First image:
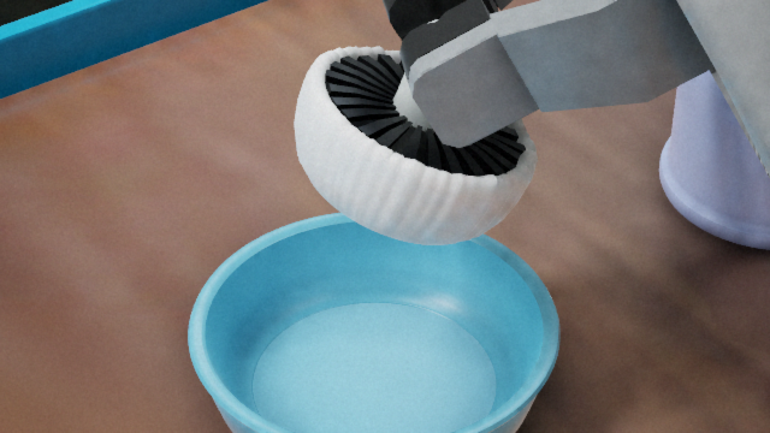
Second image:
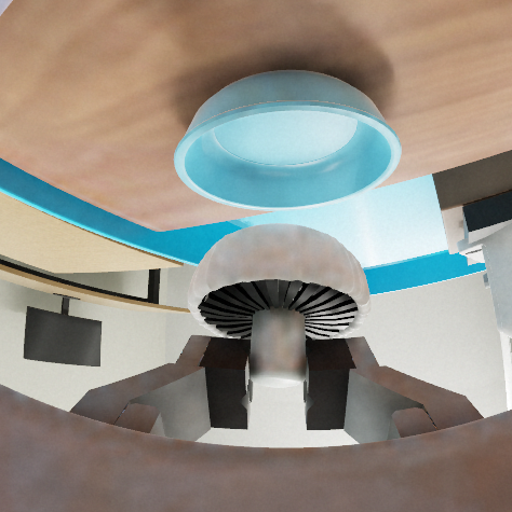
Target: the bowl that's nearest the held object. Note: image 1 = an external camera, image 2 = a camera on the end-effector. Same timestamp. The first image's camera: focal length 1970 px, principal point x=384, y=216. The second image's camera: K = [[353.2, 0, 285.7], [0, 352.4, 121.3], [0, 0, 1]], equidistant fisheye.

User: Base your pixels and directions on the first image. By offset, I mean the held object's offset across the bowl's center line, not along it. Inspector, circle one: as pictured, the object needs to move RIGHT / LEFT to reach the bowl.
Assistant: Left
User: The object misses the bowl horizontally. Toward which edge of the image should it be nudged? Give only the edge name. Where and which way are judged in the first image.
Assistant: left
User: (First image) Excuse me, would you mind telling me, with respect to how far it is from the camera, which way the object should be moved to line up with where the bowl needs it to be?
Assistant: Nearer the camera
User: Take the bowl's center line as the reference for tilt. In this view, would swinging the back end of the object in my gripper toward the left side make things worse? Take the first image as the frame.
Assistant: No
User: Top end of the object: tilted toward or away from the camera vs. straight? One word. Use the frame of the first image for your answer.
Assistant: away
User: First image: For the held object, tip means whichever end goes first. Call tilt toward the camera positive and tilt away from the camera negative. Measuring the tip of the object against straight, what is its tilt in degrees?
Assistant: +7°
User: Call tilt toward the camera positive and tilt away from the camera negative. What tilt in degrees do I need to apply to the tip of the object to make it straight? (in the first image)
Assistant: -7°
